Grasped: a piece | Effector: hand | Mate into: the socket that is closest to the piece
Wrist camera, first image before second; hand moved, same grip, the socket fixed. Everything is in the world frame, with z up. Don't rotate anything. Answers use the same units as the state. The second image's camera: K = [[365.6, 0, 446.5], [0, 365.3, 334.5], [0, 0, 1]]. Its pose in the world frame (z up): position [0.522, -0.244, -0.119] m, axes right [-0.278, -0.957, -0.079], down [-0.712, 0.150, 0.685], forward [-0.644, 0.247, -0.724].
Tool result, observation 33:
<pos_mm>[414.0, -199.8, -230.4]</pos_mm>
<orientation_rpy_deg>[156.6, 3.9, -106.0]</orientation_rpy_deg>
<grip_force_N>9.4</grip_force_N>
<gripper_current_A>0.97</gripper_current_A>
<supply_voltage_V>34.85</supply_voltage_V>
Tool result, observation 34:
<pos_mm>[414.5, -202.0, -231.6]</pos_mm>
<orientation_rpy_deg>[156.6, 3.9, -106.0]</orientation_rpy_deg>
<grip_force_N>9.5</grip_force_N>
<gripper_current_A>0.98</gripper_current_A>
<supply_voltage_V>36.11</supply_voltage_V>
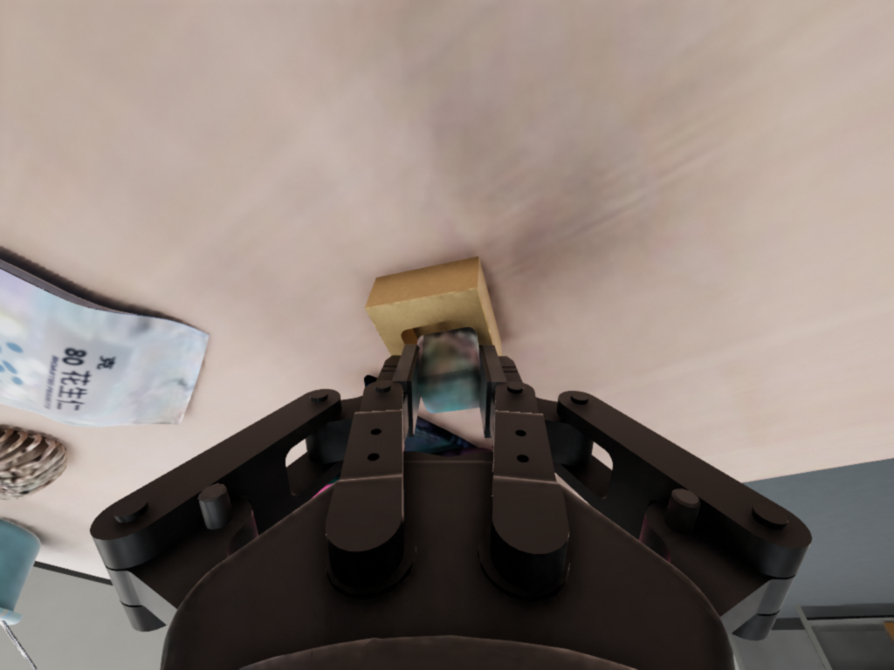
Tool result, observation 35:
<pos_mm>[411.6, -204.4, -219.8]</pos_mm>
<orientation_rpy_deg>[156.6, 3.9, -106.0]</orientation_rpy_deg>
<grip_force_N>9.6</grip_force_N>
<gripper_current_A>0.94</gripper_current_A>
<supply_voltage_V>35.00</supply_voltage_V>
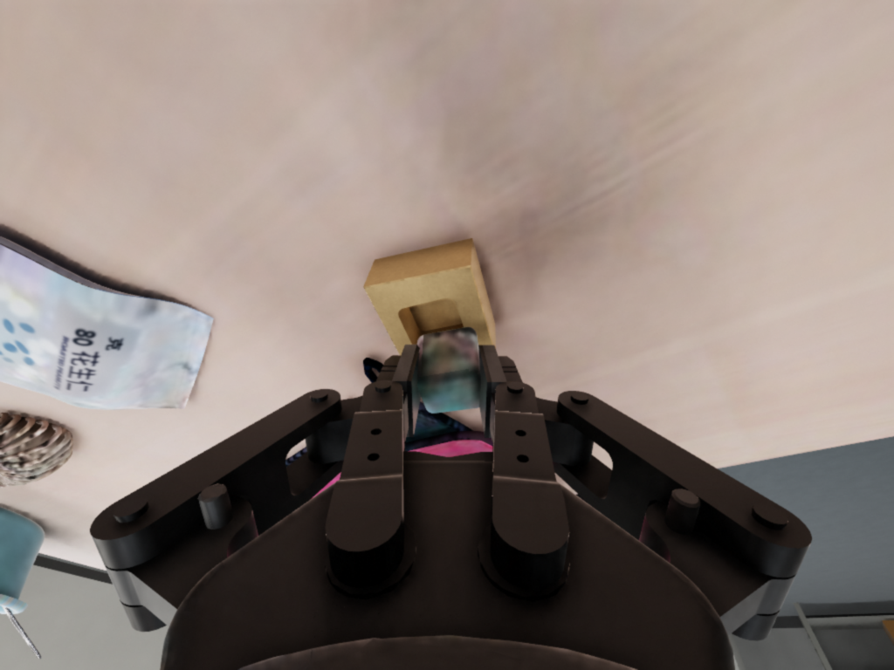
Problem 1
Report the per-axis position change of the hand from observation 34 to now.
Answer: [-2.9, -2.4, 11.8]
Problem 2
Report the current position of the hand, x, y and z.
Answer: [411.6, -204.4, -219.8]
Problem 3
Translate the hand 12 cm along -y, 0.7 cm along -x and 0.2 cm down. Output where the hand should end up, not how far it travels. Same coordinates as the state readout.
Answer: [404.6, -324.4, -221.8]
